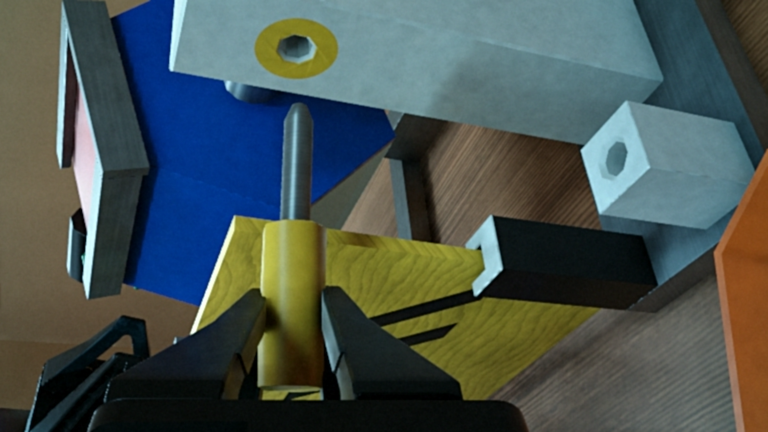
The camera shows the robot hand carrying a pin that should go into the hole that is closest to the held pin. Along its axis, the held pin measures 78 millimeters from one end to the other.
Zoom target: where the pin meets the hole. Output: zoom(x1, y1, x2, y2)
zoom(170, 0, 460, 290)
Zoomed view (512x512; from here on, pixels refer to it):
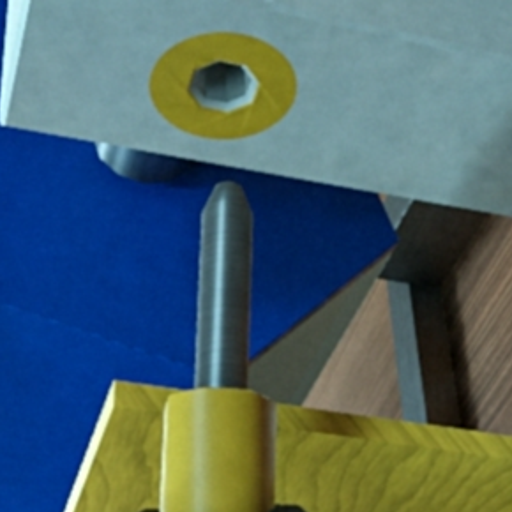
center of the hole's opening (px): (223, 88)
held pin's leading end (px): (228, 186)
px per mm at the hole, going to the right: 5.7
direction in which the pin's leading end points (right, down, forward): [0.00, -0.95, 0.31]
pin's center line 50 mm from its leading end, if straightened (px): (240, 457)
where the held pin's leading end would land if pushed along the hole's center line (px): (222, 54)

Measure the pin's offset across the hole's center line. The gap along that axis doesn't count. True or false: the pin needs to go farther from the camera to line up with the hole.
True

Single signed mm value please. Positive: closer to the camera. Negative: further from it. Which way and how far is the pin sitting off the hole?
7.9

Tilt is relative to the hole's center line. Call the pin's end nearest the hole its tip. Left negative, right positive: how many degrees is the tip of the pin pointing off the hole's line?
4°

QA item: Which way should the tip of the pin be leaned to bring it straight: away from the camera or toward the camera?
The tip should be leaned 15° away from the camera.
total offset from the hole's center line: 7.9 mm
